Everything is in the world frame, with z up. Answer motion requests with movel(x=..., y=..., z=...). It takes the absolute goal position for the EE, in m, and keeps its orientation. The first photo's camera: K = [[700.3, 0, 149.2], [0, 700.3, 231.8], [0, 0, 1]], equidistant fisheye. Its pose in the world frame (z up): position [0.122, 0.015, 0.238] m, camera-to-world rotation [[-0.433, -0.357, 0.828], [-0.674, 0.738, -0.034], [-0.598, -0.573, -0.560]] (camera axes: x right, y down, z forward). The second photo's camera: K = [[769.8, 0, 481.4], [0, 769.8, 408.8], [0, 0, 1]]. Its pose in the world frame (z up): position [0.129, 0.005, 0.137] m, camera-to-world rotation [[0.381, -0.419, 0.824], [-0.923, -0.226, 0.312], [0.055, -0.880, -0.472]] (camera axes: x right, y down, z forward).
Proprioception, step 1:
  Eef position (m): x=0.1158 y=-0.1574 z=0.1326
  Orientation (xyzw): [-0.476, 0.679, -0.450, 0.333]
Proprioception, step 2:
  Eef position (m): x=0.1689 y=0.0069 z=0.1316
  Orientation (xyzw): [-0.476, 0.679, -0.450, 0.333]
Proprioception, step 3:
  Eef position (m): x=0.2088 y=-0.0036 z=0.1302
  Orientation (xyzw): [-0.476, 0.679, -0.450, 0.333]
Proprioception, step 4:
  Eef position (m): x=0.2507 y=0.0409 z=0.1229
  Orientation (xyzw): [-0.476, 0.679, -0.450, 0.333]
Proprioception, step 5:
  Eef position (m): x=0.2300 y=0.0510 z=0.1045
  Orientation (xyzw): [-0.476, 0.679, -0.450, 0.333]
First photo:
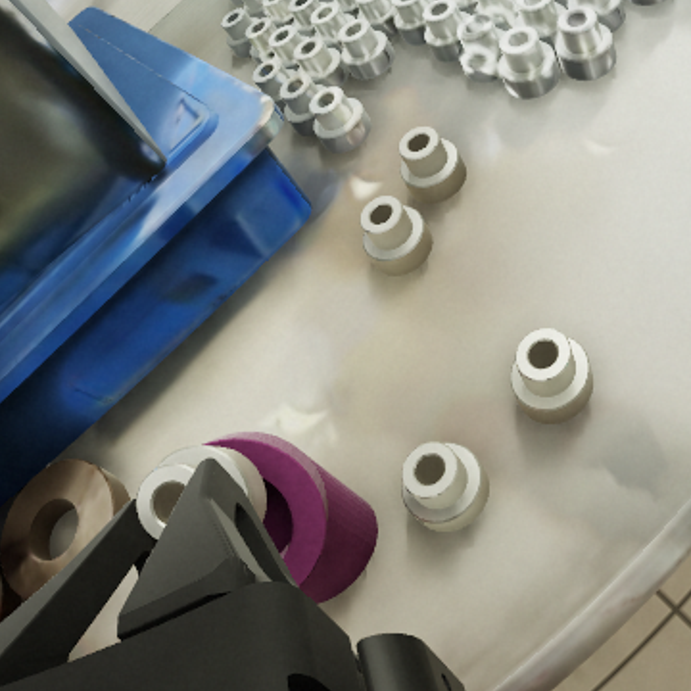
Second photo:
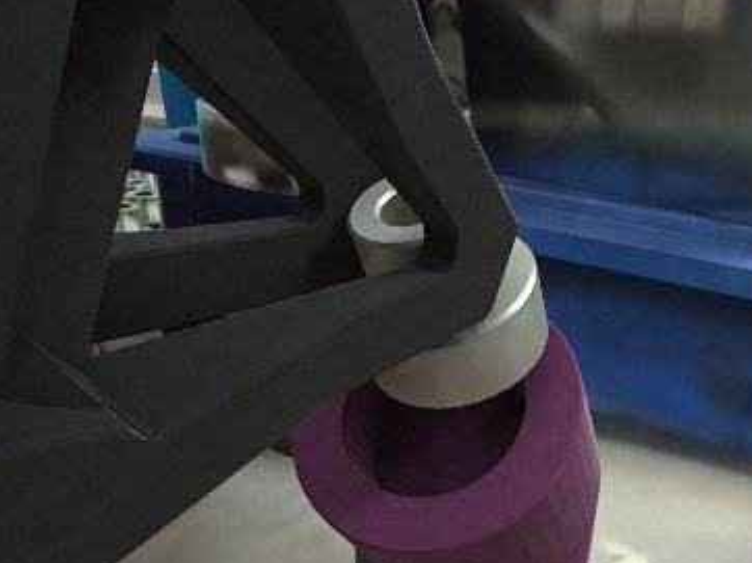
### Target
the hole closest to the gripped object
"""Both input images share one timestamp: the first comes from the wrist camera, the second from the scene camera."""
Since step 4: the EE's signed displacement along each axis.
x=-0.0207 y=0.0101 z=-0.0184

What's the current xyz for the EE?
x=0.2300 y=0.0510 z=0.1045
